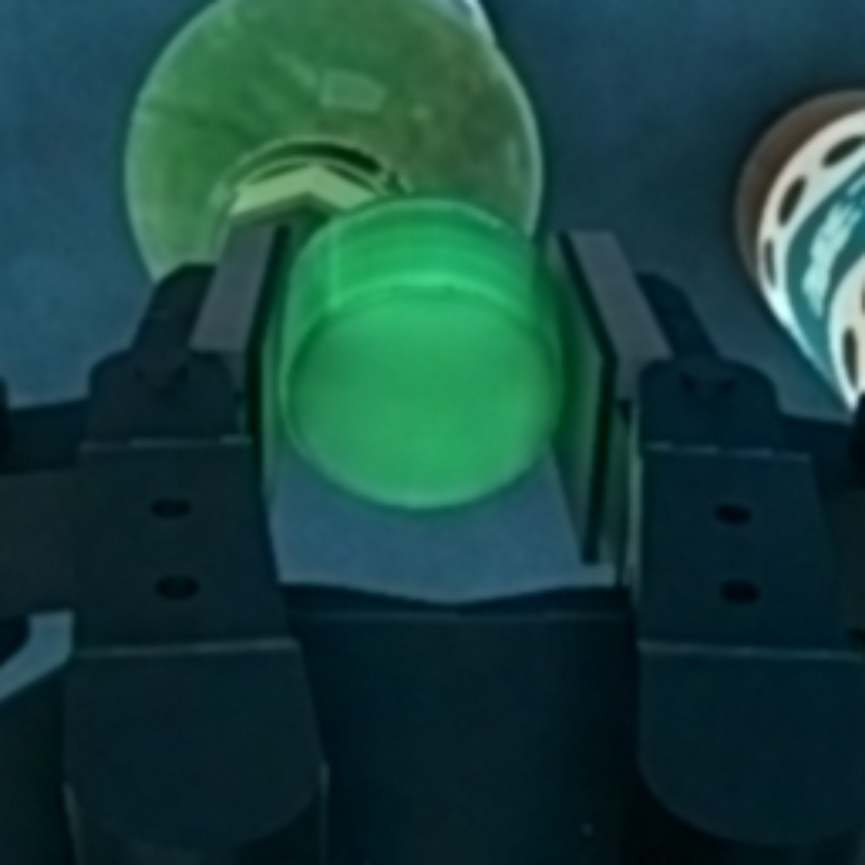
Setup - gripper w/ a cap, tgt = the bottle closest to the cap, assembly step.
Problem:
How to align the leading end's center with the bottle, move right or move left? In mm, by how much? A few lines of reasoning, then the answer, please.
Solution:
Leading end at [420, 310], bottle at [300, 295]
Gap along the axis ≈ 4.9 mm
Pushed straight on, it lands at [420, 297]
Its miss has a component of 119.2 px right
Scale that way ≈ 8.59 px/mm
Offset = 119.2 / 8.59 = 13.9 mm
Final answer: Left, 13.9 mm

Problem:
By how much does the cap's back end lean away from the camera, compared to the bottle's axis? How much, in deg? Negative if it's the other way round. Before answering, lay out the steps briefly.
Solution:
If it were straight, the cap would be seen about 18° from end-on
It's seen about 32° from end-on
Its back end leans 32 - 18 = 14° away from the camera, so its leading end points toward the camera
Final answer: 14
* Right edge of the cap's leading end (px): [553, 323]
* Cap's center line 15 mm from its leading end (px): [421, 385]
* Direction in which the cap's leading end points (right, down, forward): [0.00, -0.38, 0.93]
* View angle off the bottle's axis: 18°
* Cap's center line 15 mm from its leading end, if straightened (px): [421, 355]
